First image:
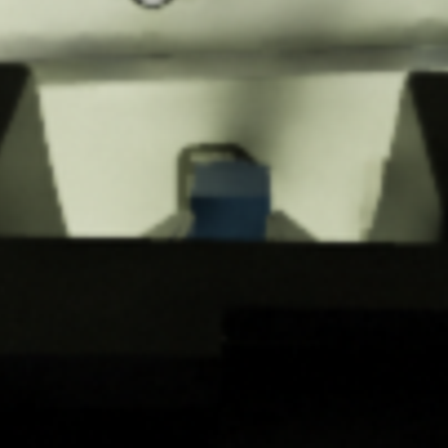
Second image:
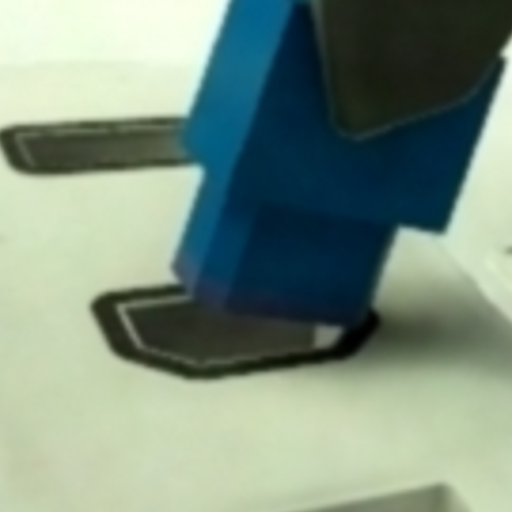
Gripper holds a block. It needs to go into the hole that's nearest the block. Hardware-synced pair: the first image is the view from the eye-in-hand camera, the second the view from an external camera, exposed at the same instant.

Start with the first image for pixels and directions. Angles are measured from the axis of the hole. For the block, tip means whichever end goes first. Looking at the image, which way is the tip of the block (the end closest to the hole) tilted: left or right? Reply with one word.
right

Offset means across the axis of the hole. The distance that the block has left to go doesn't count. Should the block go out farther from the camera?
Yes

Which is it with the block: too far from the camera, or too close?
Too close to the camera, 1.3 mm.

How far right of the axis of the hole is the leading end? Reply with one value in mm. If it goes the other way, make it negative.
+2.0

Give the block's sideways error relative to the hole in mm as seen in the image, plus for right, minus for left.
+2.0 mm

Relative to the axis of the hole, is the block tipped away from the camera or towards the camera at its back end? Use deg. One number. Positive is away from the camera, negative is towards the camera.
-15

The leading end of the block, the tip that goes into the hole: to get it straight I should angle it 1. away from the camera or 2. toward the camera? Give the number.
2
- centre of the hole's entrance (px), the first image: (220, 206)
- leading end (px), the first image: (232, 207)
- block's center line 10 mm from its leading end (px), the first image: (231, 228)
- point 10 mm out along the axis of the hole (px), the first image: (223, 242)
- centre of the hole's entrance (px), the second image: (244, 322)
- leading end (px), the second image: (272, 301)
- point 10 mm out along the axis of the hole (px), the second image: (258, 218)
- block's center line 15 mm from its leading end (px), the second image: (331, 138)
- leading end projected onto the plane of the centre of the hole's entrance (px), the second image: (268, 331)
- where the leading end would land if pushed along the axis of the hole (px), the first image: (231, 198)

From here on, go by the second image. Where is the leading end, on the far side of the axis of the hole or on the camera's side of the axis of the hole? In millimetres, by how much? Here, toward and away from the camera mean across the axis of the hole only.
camera's side, 1.1 mm

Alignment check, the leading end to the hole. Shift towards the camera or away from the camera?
away
